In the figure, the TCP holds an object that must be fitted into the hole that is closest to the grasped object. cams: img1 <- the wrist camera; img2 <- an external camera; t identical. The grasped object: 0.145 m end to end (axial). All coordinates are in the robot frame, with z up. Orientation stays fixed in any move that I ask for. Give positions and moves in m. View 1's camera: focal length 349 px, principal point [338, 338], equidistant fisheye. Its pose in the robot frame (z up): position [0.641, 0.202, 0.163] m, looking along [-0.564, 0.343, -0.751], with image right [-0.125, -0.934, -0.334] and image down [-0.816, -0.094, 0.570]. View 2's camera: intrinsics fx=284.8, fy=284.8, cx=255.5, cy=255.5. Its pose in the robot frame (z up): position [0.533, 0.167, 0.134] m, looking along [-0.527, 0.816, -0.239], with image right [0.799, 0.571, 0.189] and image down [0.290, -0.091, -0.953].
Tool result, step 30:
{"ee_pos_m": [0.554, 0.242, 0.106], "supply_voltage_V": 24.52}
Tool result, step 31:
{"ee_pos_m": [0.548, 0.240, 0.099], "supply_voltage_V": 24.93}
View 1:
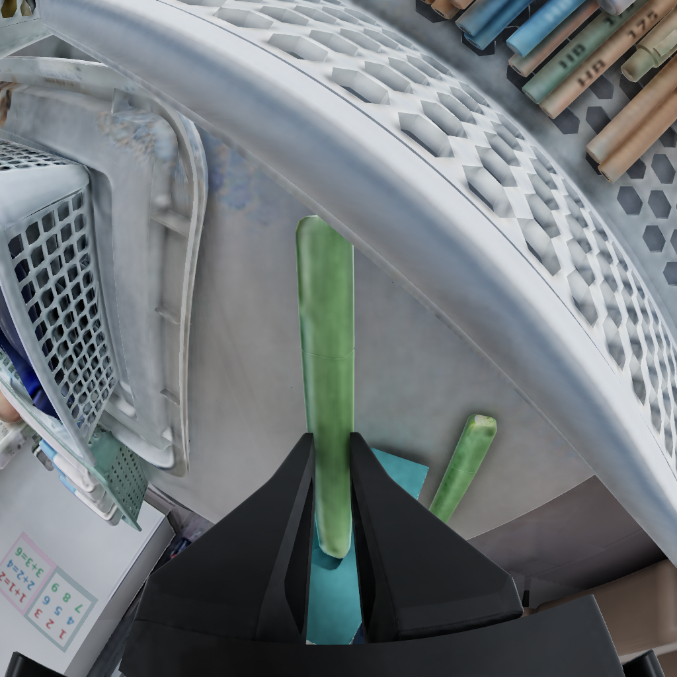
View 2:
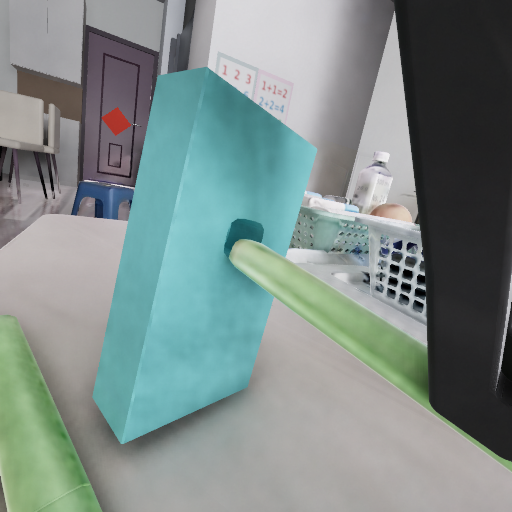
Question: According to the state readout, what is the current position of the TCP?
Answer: [0.548, 0.240, 0.099]
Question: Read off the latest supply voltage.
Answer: 24.93 V
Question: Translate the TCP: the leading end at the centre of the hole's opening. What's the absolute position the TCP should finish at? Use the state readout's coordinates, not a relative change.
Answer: [0.545, 0.245, 0.101]
